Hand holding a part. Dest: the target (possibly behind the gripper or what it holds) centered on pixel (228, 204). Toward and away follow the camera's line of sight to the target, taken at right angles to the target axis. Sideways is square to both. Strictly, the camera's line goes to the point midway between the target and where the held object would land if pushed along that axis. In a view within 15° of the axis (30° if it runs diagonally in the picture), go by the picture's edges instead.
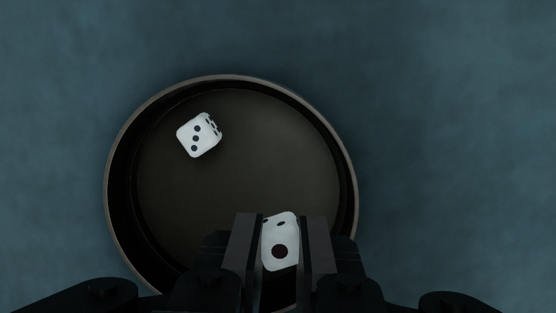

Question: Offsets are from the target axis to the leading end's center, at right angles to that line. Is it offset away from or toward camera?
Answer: Toward
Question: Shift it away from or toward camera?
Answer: Away
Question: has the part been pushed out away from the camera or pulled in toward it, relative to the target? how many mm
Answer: pulled in toward the camera, 12 mm
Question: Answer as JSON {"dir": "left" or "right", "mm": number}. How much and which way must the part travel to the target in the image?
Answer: {"dir": "left", "mm": 17}
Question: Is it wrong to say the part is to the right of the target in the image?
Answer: No
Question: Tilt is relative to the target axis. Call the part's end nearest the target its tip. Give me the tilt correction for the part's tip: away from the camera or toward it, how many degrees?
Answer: Away from the camera, 4°
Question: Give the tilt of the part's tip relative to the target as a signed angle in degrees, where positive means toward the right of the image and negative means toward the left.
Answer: -6°
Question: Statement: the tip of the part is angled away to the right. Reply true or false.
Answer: false
